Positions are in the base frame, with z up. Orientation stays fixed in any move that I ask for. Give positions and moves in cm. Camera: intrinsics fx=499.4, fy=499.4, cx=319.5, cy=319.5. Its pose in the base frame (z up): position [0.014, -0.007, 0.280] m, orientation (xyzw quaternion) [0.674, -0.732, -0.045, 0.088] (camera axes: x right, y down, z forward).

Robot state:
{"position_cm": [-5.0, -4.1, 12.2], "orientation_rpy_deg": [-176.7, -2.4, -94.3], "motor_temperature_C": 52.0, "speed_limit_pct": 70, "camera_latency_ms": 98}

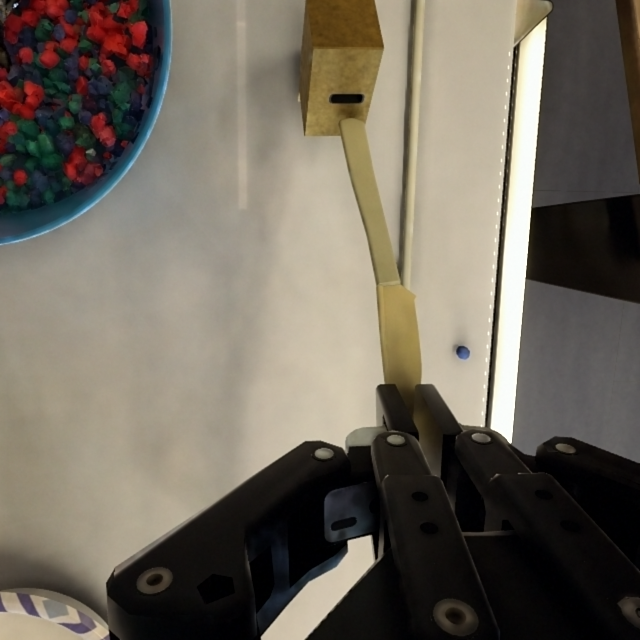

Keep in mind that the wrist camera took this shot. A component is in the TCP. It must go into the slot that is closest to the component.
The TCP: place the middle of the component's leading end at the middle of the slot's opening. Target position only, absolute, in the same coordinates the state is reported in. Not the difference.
[-4.3, -3.9, 12.9]
